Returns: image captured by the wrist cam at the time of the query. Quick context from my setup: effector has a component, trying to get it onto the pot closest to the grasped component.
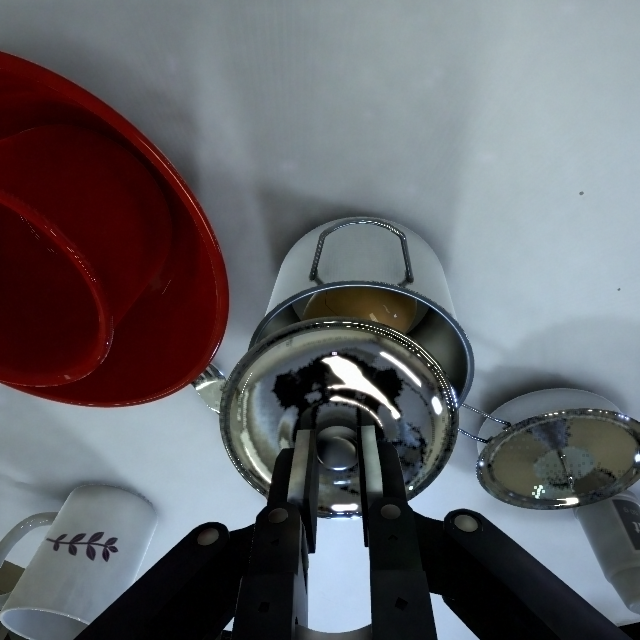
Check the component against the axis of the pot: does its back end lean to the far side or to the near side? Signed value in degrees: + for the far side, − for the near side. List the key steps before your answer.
If it were straight, the component would be seen about 50° from end-on
It's seen about 35° from end-on
Its back end leans 50 - 35 = 15° to the near side, so its leading end points to the far side
=> -15
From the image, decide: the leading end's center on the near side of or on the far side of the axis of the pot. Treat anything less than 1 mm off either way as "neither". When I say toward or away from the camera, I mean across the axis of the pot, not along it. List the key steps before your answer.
Leading end at (337, 427), pot at (357, 376)
Gap along the axis ≈ 21.0 mm
Pushed straight on, it lands at (340, 389)
Its miss has a component of 13.8 px to the far side
Scale that way ≈ 1.67 px/mm
Offset = 13.8 / 1.67 = 8.3 mm
=> far side
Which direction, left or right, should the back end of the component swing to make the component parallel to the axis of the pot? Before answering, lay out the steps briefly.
Leading end at (337, 427)
10 mm back along its center line: (337, 443)
If it were straight, that would be at (336, 448)
The difference has a component of 1.3 px right
At about 2.65 px/mm, that's 1.3 / 2.65 = 0.5 mm
Its back end leans asin(0.5 / 10) = 3° that way, so its leading end points left
=> left
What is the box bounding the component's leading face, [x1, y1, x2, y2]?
[219, 316, 458, 518]
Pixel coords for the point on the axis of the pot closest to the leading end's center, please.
(356, 414)
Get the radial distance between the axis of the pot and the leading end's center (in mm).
10.9 mm
